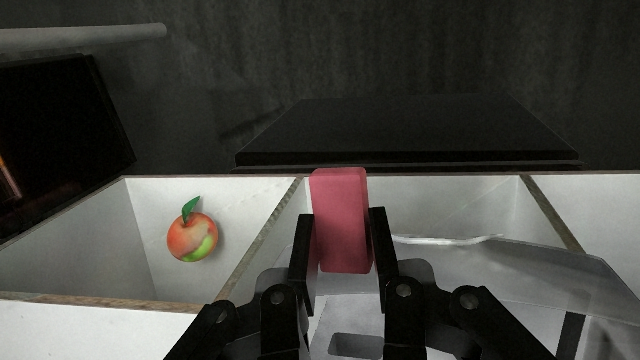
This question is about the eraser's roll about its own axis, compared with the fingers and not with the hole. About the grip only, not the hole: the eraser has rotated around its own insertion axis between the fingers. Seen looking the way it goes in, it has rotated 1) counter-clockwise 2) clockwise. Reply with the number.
2

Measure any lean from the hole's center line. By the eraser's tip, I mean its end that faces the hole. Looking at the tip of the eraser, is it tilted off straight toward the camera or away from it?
Toward

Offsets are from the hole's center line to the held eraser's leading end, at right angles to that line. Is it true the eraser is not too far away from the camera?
No

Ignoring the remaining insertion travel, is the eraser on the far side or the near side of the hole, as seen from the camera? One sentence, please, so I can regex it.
It is on the far side.

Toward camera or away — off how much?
7 mm away from the camera.
